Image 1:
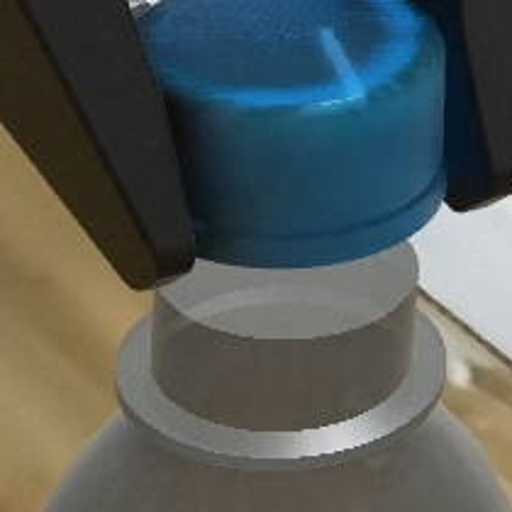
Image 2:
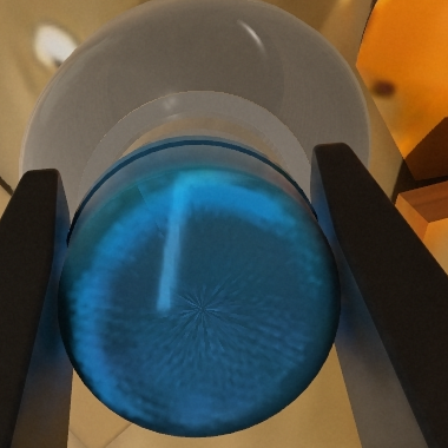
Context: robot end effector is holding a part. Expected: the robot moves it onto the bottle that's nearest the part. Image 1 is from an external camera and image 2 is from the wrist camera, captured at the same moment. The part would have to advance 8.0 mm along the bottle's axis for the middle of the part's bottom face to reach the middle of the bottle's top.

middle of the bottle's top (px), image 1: [286, 265]
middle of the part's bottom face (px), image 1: [281, 182]
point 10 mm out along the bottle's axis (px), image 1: [285, 177]
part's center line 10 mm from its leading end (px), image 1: [280, 92]
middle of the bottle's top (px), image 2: [196, 226]
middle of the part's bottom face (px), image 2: [195, 262]
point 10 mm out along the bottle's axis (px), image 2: [200, 248]
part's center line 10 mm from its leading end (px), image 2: [199, 290]
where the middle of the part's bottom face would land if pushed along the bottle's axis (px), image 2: [192, 244]
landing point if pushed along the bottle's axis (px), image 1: [282, 252]
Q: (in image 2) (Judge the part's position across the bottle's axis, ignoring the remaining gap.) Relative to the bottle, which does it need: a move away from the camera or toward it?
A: toward
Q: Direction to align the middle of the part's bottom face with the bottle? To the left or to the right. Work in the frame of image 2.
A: right
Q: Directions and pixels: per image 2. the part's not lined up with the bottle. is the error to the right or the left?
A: to the left
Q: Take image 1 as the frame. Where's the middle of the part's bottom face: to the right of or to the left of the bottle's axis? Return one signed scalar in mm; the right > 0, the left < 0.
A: -0.4
